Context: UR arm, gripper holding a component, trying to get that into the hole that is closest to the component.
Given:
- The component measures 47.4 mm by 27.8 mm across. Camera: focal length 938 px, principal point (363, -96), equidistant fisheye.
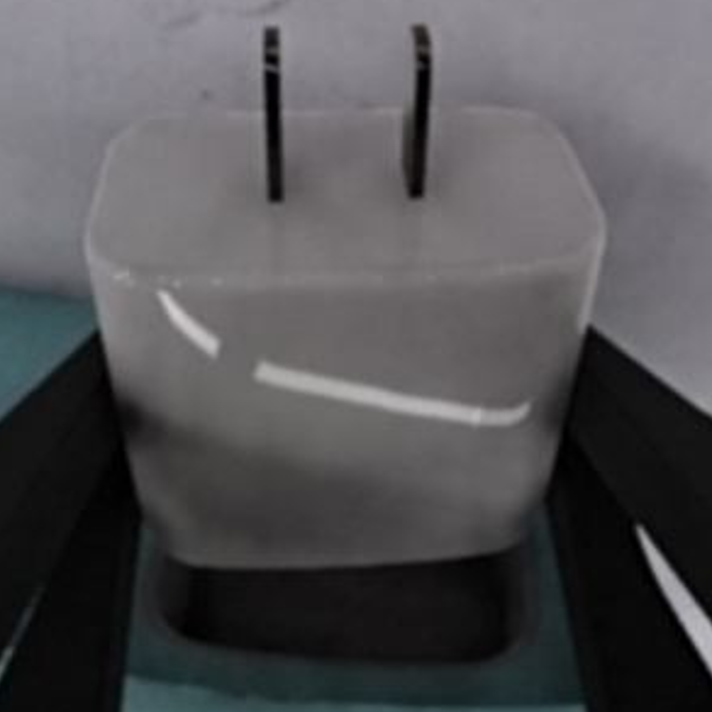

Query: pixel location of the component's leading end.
(340, 483)

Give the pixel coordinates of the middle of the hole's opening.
(342, 568)

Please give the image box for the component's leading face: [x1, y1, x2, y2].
[145, 394, 546, 572]

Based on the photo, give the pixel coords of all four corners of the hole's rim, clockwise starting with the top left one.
(187, 470), (519, 491), (527, 664), (143, 635)

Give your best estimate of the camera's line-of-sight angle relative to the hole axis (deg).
30

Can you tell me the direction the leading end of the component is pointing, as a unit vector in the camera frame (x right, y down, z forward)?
[-0.02, 0.95, 0.32]

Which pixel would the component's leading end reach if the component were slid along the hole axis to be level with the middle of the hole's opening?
(342, 553)

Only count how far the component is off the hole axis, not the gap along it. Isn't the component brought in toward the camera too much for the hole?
No

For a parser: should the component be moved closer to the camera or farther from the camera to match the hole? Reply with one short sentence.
It should be moved closer to the camera.

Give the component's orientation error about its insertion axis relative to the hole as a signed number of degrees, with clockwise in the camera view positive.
-9°

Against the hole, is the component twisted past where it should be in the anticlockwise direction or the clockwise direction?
anticlockwise

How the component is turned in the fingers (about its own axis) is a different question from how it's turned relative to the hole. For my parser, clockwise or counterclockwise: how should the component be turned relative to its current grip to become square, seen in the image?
clockwise

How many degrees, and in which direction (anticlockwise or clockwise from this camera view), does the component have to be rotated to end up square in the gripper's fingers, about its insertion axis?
2°, clockwise

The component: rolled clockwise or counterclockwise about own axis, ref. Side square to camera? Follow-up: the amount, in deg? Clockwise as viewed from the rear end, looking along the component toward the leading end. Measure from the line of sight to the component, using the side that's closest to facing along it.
4° counterclockwise

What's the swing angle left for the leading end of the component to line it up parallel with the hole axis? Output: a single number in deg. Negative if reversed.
-1
